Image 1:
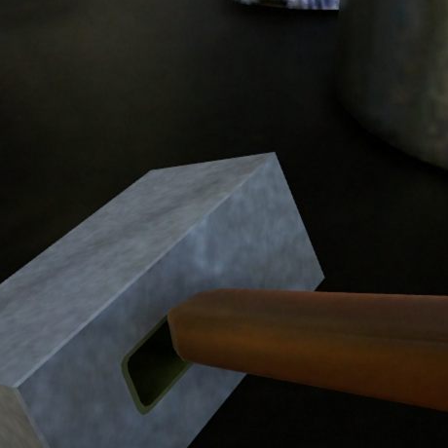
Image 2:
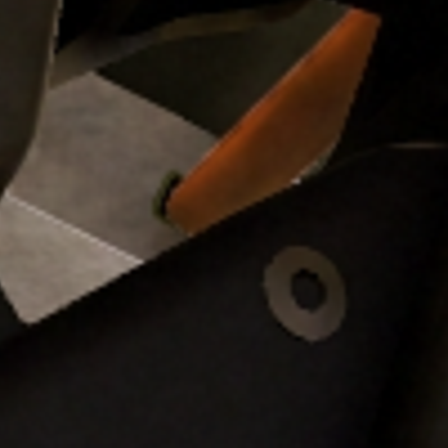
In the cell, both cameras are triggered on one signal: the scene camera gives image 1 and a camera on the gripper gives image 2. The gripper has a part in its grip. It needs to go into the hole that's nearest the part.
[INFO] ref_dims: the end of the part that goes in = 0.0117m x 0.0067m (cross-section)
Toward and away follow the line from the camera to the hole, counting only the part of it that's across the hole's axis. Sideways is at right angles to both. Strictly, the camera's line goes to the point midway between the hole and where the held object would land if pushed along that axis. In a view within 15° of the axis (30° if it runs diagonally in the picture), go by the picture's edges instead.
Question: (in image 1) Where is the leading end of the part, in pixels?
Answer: (184, 321)

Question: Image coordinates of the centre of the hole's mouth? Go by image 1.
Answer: (161, 358)

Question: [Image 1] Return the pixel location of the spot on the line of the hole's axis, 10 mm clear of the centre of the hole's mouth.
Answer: (214, 368)

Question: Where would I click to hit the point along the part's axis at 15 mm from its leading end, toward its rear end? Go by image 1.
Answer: (278, 332)

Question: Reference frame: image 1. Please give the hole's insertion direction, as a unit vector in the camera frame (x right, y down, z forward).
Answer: [-0.61, 0.10, 0.79]

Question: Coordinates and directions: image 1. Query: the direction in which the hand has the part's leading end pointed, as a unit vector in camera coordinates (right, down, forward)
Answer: [-0.62, 0.08, 0.78]

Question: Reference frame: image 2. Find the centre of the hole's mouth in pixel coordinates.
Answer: (200, 211)

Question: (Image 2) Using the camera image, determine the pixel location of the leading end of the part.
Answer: (194, 221)

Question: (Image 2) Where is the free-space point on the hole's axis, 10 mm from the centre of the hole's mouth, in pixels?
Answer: (227, 184)

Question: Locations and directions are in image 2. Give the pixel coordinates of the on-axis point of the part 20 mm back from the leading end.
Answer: (253, 161)

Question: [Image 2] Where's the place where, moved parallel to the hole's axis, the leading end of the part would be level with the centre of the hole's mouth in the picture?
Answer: (178, 237)

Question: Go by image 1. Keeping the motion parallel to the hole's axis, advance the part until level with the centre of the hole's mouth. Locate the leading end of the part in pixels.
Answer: (153, 317)

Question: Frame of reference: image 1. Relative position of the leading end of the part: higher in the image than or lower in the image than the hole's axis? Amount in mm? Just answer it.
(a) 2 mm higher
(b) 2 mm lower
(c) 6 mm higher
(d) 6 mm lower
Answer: c

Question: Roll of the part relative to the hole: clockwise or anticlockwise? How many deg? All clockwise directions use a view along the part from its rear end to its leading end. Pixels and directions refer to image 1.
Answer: clockwise, 11.7°

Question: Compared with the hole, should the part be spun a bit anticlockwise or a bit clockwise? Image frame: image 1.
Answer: anticlockwise

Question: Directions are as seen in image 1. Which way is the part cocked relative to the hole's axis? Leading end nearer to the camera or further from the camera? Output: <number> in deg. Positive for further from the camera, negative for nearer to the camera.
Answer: -1.1

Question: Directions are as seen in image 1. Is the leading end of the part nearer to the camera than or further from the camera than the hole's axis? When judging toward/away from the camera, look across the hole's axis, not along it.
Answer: nearer
